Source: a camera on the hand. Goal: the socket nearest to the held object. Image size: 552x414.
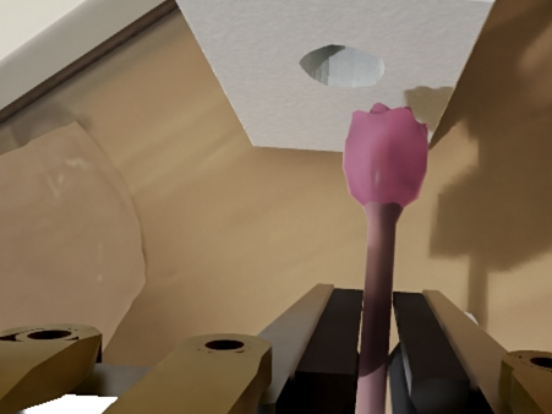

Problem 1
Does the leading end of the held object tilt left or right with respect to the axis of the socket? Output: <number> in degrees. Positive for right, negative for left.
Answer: 1

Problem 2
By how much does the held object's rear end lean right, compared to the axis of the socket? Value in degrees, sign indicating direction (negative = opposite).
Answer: -1

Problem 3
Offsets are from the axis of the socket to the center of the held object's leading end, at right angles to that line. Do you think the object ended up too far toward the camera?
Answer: Yes

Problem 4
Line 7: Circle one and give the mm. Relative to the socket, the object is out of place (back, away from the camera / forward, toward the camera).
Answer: Forward, toward the camera, 5.2 mm

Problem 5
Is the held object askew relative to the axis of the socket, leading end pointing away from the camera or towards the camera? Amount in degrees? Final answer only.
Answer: 0°

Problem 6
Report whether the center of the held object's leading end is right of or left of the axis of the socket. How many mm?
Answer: right, 11.7 mm

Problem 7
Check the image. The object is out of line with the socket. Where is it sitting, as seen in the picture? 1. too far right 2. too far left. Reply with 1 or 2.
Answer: 1

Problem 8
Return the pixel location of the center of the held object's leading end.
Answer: (389, 113)

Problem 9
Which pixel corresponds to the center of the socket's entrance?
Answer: (343, 68)

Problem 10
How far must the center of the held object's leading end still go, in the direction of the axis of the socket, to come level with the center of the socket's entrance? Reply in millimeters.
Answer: 12.2 mm

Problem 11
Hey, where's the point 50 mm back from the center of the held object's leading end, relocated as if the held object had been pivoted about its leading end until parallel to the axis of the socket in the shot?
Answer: (379, 322)

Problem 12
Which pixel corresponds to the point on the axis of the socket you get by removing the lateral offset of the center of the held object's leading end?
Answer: (341, 119)
